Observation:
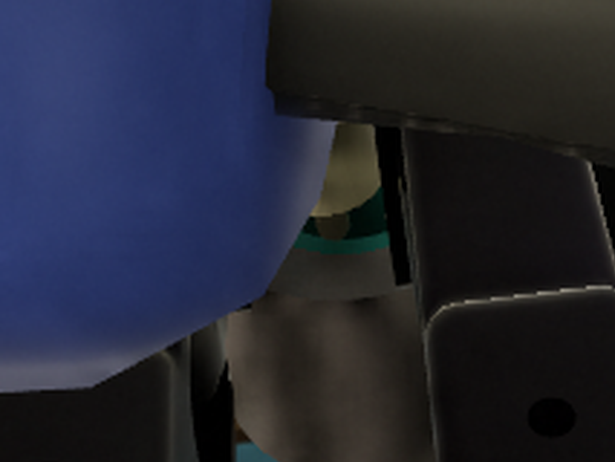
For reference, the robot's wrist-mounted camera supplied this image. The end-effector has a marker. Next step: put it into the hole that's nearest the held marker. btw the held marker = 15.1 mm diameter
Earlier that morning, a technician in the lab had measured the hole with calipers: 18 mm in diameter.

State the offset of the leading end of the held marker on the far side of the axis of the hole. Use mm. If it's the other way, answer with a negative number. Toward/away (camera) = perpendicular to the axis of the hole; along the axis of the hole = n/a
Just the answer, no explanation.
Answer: -8.3

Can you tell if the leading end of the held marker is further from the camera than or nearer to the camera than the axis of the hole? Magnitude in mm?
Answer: 8.3 mm nearer

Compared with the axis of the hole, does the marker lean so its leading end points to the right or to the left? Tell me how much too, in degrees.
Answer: 0°

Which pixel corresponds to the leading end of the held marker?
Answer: (334, 236)

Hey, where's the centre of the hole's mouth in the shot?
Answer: (353, 177)

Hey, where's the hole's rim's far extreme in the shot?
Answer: (344, 122)

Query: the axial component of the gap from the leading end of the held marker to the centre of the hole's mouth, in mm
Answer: 0.1

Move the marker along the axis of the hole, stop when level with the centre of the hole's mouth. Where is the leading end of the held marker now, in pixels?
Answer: (334, 237)
